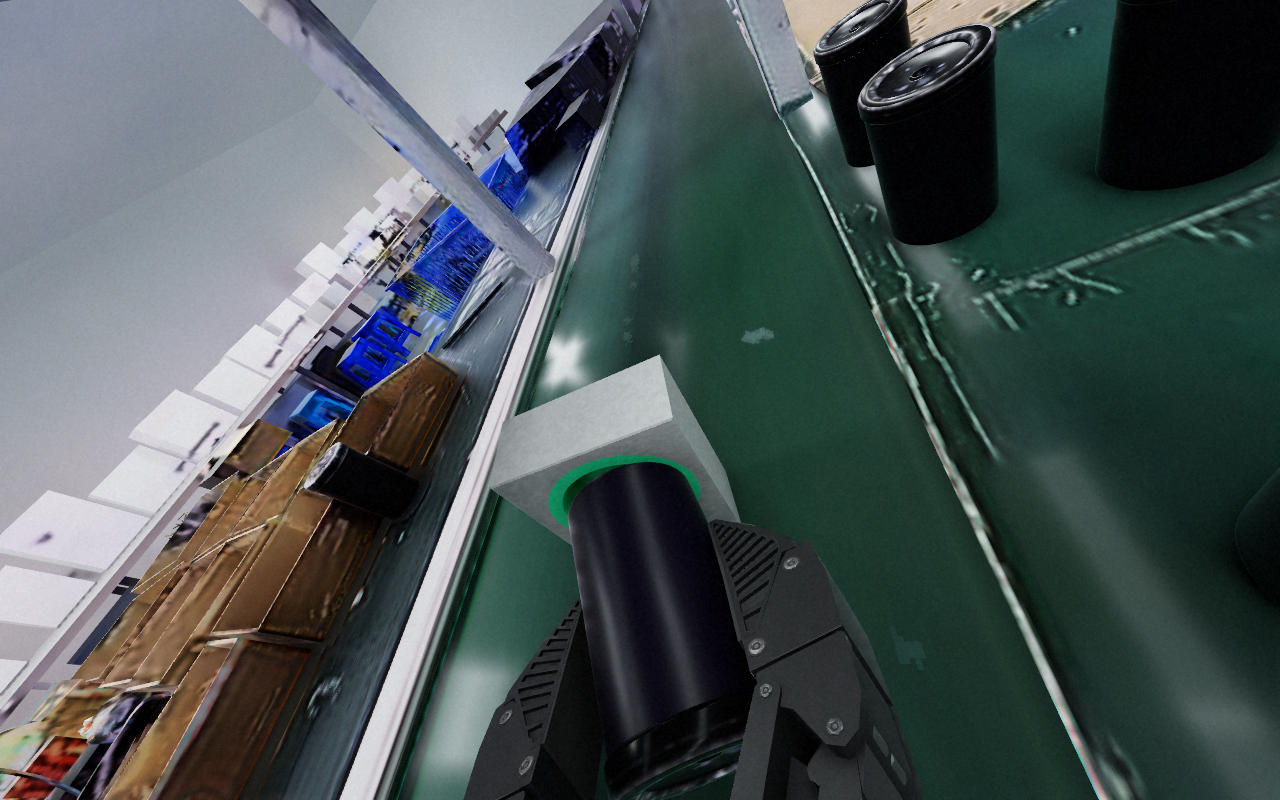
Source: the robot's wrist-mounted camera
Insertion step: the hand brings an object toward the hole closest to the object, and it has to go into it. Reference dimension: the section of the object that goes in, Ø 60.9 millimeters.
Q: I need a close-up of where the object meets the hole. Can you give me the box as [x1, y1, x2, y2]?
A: [380, 240, 940, 800]
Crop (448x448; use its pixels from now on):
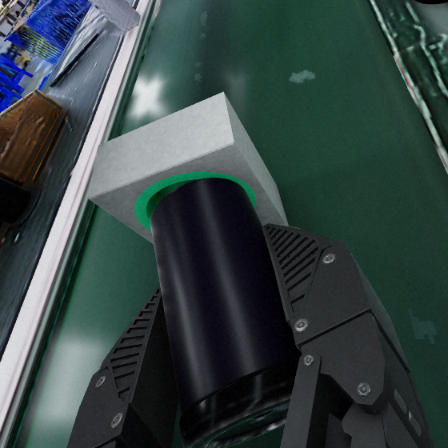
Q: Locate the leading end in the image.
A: (200, 212)
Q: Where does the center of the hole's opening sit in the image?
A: (196, 209)
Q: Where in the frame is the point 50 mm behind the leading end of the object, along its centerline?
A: (226, 294)
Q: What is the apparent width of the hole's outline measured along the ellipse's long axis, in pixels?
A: 100 px
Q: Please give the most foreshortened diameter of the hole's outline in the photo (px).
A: 54 px
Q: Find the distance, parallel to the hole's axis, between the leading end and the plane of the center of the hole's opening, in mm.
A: 7 mm
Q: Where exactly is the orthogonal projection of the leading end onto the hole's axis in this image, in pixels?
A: (197, 219)
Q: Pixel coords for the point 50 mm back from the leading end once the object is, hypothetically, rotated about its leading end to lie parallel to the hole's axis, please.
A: (208, 301)
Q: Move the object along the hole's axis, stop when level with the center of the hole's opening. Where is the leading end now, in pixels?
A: (199, 201)
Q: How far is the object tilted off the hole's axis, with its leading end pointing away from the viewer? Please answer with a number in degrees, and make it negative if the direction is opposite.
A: 5
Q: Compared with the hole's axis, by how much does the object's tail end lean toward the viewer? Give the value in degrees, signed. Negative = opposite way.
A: 5
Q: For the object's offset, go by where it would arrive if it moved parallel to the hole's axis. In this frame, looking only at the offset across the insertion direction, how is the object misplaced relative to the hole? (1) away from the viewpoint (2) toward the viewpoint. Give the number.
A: 2
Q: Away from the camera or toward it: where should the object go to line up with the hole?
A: Away from it
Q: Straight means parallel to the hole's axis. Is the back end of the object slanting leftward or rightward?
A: It slants rightward.
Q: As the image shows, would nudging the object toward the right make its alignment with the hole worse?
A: Yes
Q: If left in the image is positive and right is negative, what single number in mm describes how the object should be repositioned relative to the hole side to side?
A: +2 mm
